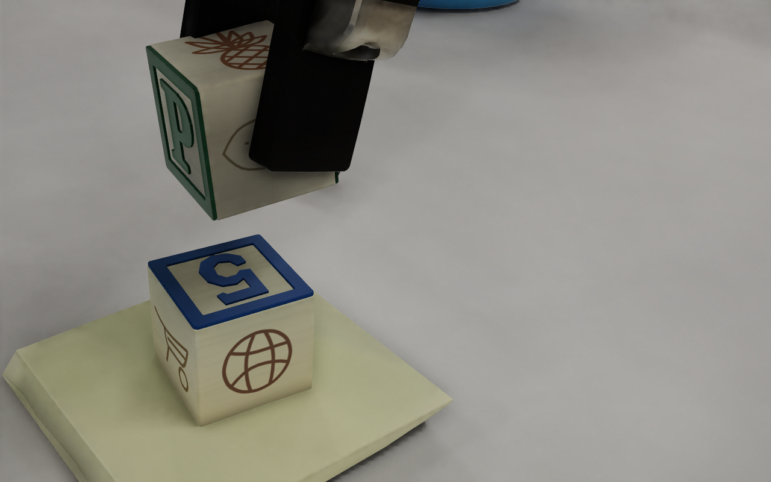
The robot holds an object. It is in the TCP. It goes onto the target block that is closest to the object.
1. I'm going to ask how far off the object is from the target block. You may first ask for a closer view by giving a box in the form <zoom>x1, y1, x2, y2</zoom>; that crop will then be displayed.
<zoom>0, 0, 480, 480</zoom>
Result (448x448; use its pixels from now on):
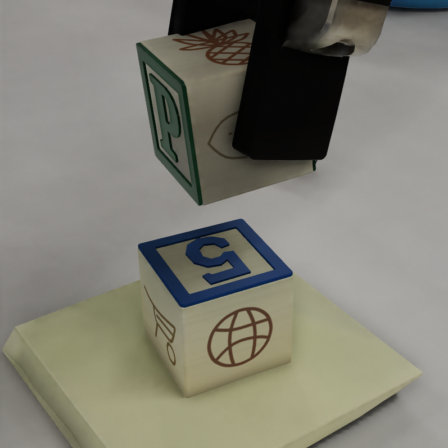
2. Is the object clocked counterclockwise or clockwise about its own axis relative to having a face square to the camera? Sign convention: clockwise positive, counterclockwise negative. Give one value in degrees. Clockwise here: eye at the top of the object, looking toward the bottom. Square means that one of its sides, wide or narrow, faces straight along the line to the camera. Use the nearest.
-21
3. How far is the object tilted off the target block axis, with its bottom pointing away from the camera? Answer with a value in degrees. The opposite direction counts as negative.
+1
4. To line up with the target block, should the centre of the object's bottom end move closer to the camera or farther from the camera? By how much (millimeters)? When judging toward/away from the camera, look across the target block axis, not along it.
5.9 mm closer
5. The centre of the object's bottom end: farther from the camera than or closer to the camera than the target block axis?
farther
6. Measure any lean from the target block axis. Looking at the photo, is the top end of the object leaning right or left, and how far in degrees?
Left, 5°
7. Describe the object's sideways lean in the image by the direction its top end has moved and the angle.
Left, 5°
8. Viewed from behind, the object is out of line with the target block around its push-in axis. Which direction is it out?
Clockwise
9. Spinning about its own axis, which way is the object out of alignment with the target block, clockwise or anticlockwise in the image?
It's out clockwise.
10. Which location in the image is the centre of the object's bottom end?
(233, 164)
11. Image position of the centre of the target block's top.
(213, 258)
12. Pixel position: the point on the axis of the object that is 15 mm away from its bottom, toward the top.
(227, 107)
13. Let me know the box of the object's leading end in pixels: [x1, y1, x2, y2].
[154, 127, 316, 208]
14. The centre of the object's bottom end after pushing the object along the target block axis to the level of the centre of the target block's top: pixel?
(235, 244)
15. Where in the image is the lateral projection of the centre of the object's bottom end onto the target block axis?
(211, 175)
